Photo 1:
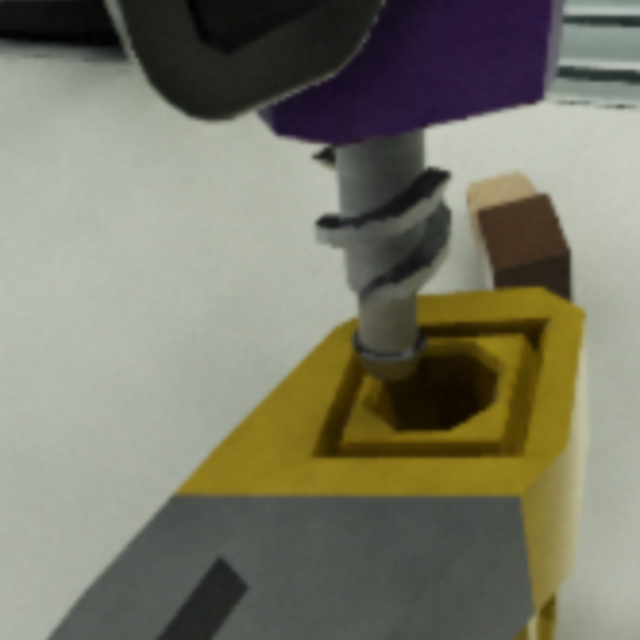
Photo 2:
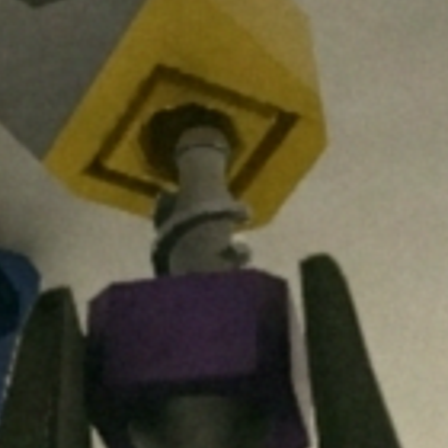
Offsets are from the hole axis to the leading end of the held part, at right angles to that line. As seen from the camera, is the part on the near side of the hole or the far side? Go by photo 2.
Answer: near
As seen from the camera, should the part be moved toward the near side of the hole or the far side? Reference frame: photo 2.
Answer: far
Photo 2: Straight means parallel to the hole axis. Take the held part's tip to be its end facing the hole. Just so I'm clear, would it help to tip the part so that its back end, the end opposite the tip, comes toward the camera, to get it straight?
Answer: Yes
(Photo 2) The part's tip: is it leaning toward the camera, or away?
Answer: toward
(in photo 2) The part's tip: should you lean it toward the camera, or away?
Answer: away
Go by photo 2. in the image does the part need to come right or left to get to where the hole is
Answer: left
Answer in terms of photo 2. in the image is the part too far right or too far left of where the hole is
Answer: too far right
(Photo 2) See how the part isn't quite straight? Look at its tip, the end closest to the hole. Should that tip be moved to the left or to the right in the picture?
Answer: Left
